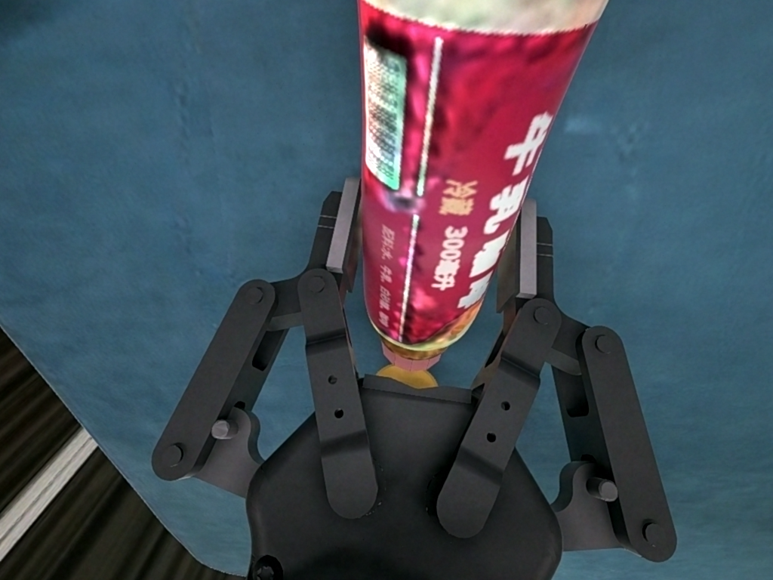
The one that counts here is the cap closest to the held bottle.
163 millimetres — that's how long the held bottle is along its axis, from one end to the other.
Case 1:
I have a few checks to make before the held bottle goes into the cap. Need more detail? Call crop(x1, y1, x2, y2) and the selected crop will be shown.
crop(240, 150, 640, 550)
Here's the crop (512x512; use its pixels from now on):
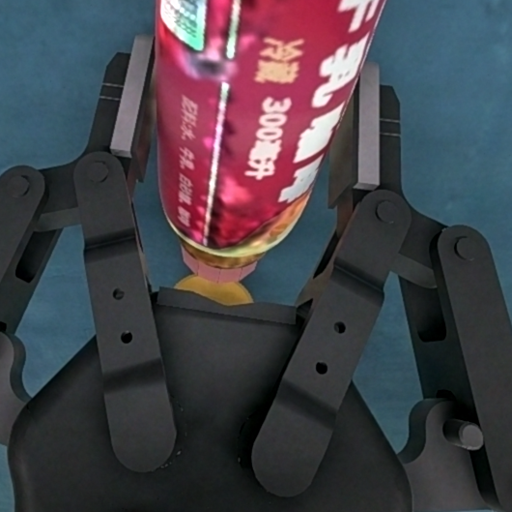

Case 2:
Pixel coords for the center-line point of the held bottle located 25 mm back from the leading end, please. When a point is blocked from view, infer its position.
(226, 212)

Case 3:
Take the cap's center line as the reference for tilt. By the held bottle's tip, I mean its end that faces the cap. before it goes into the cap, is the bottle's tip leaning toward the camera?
no

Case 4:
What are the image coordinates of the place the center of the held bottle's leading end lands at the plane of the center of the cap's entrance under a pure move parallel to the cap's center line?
(213, 297)

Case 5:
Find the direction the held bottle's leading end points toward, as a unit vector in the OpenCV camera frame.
[-0.05, 0.64, 0.77]

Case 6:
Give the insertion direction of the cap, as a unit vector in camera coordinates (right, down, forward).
[-0.07, 0.82, 0.57]

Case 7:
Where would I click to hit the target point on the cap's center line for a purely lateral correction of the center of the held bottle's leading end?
(218, 253)

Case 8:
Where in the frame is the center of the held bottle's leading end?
(220, 248)

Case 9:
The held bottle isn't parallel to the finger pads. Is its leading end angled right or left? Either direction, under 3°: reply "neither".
neither

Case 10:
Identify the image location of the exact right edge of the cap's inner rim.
(250, 309)

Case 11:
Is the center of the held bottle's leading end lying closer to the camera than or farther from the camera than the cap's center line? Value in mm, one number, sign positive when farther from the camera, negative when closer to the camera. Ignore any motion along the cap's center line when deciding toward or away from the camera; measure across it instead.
3.4

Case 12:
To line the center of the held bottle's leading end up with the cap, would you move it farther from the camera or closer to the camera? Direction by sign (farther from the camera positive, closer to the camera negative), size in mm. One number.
-3.4

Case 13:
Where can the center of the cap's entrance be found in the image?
(211, 303)
